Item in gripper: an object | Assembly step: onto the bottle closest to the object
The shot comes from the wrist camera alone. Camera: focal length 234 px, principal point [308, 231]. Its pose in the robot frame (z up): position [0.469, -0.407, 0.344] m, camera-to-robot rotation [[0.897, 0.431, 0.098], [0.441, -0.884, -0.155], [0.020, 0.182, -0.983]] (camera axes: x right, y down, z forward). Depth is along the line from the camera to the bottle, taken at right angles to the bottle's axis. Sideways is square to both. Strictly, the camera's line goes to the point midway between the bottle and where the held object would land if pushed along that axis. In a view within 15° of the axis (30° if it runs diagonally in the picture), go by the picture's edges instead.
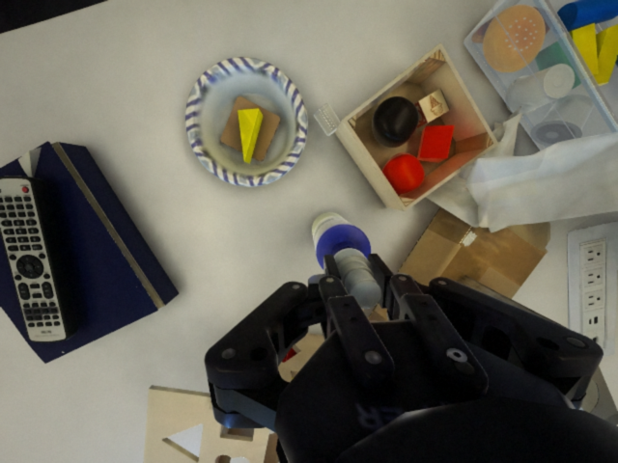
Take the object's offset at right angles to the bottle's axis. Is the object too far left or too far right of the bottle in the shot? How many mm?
Left, 2 mm
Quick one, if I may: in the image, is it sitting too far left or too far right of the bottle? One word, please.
left
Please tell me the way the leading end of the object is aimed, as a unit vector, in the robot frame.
[0.00, -0.01, -1.00]
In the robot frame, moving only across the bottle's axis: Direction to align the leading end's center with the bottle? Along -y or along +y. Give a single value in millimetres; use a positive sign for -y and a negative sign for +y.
-1
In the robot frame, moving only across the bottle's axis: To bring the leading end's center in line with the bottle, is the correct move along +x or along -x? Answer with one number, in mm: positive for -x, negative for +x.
-3
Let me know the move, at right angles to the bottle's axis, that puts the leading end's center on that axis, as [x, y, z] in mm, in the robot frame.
[2.5, 1.1, 0.0]
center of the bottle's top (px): [347, 257]
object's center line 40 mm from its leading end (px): [361, 288]
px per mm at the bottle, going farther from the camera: 1.1
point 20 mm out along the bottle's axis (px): [351, 265]
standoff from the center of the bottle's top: 22 mm
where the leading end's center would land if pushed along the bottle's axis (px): [343, 257]
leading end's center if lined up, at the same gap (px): [352, 266]
